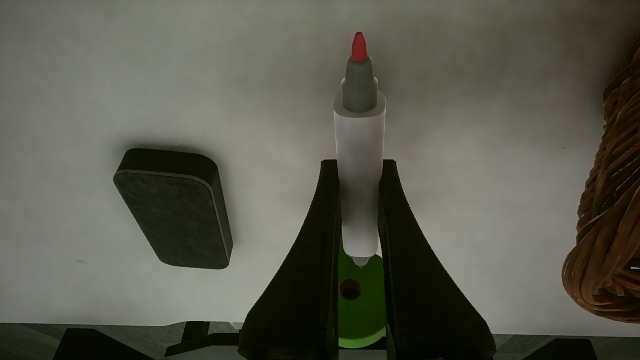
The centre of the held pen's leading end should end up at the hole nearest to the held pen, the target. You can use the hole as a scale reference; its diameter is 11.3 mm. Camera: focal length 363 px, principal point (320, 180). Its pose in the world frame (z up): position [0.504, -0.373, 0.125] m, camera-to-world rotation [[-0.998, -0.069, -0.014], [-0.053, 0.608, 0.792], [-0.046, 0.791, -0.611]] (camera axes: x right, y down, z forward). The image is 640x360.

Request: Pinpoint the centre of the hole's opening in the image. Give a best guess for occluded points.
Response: (350, 288)

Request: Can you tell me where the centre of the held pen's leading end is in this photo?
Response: (360, 268)

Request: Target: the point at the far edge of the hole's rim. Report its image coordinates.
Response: (350, 278)

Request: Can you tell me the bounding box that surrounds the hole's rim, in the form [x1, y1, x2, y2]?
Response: [339, 278, 360, 299]

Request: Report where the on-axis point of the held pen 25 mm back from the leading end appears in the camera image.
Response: (360, 240)

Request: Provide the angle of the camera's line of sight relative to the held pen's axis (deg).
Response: 30 degrees

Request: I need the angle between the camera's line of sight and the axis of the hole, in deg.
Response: 21 degrees

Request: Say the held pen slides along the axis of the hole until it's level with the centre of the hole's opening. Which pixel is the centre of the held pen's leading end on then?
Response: (360, 277)

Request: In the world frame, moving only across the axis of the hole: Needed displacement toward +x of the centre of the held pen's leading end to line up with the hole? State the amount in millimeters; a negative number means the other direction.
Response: +5.6

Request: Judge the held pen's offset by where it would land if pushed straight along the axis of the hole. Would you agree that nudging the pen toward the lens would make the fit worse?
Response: No

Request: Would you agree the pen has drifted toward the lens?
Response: No

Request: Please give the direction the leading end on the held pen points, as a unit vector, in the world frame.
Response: [-0.14, 0.98, 0.10]

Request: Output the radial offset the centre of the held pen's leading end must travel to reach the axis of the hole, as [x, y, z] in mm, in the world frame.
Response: [5.6, 0.8, 6.3]

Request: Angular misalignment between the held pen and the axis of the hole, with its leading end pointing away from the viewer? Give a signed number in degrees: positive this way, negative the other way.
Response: -6
